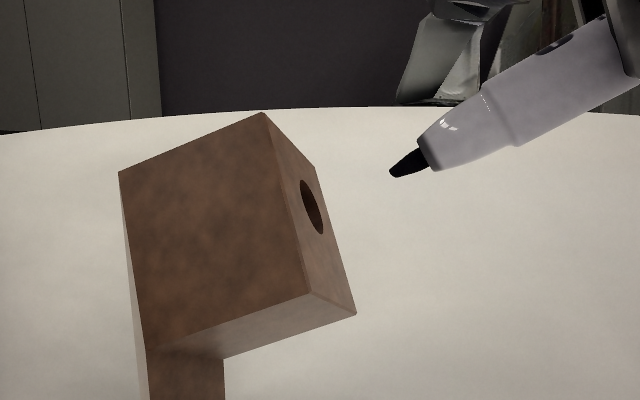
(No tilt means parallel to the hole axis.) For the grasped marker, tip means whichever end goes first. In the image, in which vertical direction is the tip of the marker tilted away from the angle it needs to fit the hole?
Down

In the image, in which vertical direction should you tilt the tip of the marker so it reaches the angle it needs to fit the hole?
Up
